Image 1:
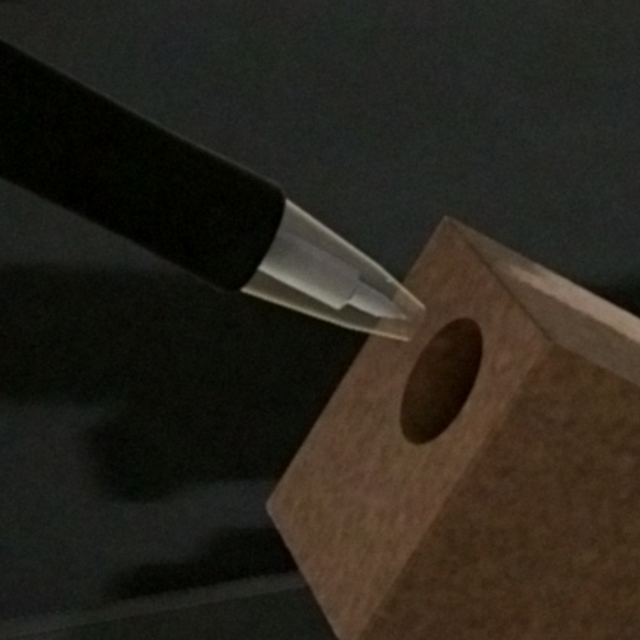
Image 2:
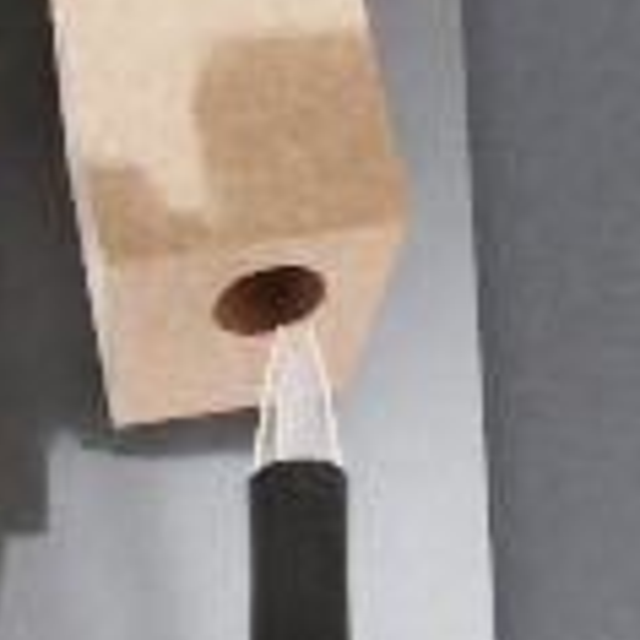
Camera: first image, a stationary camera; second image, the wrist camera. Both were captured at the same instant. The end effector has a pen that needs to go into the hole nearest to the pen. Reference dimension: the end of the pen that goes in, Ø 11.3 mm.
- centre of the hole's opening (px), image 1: [440, 381]
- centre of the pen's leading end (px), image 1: [416, 323]
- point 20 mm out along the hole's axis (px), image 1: [268, 296]
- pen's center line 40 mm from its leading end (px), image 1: [32, 126]
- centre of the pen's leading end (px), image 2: [294, 329]
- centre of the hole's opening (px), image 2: [269, 302]
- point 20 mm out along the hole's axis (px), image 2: [301, 464]
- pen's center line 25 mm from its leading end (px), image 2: [298, 548]
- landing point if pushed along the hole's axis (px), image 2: [284, 278]
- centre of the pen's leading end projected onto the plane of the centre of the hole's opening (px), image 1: [467, 349]

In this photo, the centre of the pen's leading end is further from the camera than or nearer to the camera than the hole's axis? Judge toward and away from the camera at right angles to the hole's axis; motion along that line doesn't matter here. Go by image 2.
nearer

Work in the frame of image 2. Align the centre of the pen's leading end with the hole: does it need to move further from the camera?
yes

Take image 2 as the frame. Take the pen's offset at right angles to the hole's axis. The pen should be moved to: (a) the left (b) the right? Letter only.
a

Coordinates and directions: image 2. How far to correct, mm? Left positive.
2.2 mm

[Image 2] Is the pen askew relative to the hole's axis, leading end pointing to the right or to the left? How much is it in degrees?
right, 10°

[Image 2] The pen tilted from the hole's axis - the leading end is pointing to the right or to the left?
right
